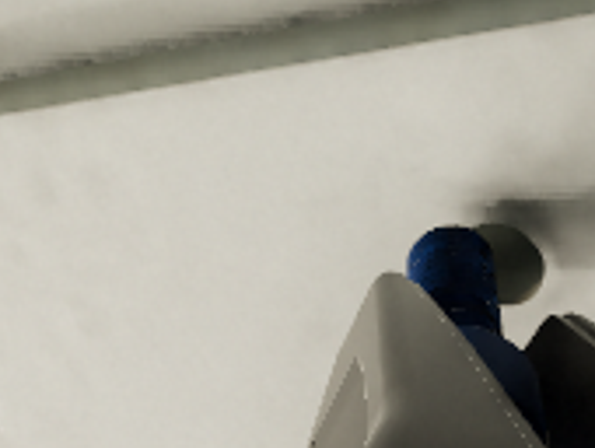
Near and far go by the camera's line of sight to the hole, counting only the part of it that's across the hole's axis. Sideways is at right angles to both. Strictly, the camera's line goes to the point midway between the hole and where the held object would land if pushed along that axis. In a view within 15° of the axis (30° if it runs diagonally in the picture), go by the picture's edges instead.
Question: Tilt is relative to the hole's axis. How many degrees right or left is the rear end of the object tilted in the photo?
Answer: 19° right.

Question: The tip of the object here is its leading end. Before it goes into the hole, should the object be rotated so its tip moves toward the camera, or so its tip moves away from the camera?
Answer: It should be rotated so its tip moves toward the camera.

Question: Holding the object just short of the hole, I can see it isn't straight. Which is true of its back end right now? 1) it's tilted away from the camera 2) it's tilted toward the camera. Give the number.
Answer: 2

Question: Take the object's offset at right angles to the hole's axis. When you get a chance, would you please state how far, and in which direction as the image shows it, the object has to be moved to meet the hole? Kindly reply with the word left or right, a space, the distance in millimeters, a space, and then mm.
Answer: right 4.1 mm

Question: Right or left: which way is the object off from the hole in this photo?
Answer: It's off to the left.
